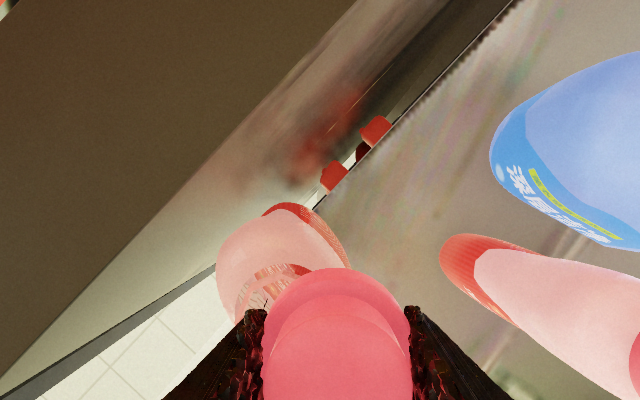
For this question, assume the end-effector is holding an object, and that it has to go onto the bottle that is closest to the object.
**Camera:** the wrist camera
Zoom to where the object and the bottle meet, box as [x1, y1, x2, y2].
[200, 100, 500, 400]
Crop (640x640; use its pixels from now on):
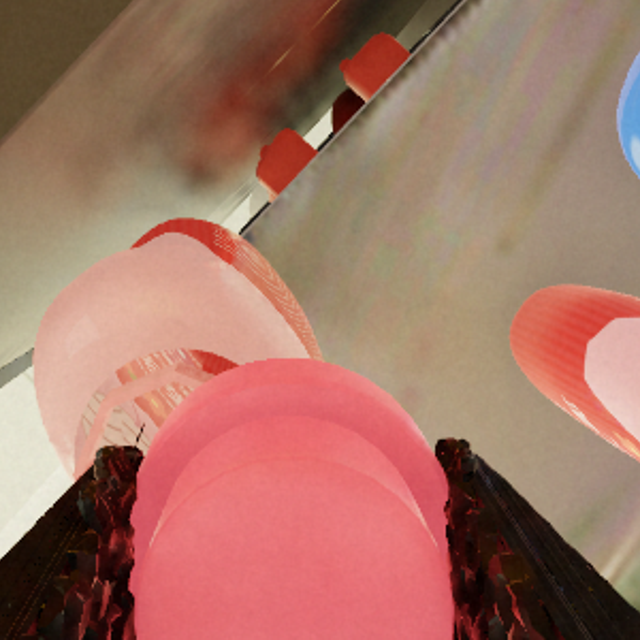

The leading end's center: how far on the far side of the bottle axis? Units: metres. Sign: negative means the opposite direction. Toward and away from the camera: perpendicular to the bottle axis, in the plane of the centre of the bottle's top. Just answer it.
-0.006

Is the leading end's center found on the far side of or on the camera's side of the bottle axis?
Camera's side

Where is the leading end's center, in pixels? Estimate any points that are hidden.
(289, 512)

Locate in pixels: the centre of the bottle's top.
(175, 473)

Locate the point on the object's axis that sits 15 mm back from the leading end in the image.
(291, 563)

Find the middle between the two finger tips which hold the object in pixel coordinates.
(289, 487)

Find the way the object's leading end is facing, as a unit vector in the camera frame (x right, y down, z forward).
[0.03, 0.01, 1.00]

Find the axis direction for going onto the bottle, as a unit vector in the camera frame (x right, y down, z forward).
[0.01, -0.01, 1.00]

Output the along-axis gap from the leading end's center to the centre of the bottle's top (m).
0.026

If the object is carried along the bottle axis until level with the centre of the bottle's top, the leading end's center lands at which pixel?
(284, 447)

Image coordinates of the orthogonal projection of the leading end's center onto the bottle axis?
(152, 544)
